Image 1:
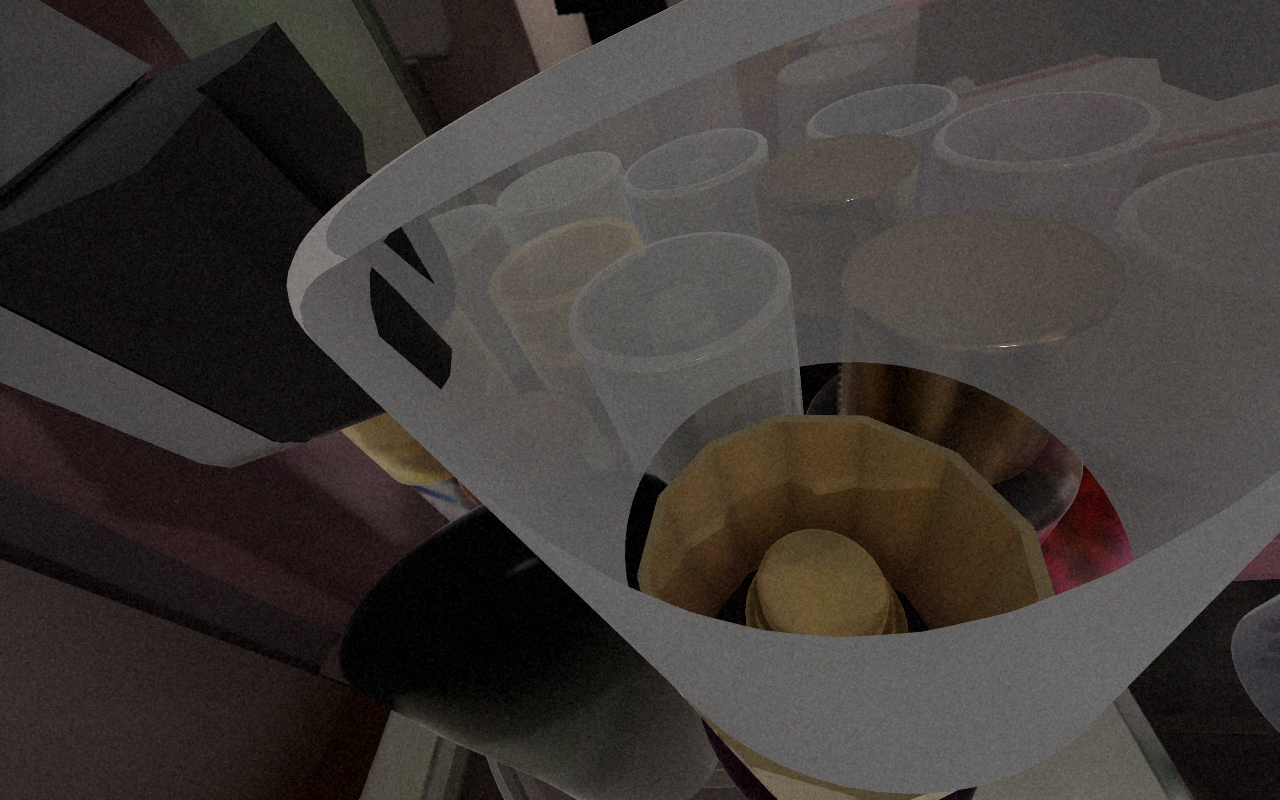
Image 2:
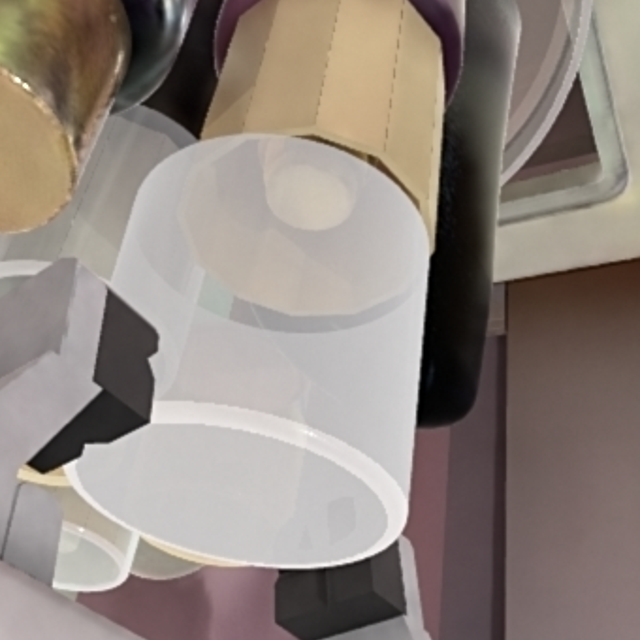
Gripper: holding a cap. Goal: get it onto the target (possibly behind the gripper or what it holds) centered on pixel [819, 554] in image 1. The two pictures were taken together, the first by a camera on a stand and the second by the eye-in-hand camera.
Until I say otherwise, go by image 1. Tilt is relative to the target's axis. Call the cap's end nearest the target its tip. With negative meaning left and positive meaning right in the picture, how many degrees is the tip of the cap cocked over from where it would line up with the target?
5.0°

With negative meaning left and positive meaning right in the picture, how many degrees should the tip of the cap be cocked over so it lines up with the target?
-5.0°

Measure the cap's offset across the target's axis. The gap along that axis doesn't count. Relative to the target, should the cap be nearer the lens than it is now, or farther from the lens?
Nearer

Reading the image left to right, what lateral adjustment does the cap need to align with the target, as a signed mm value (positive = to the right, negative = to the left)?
-1 mm
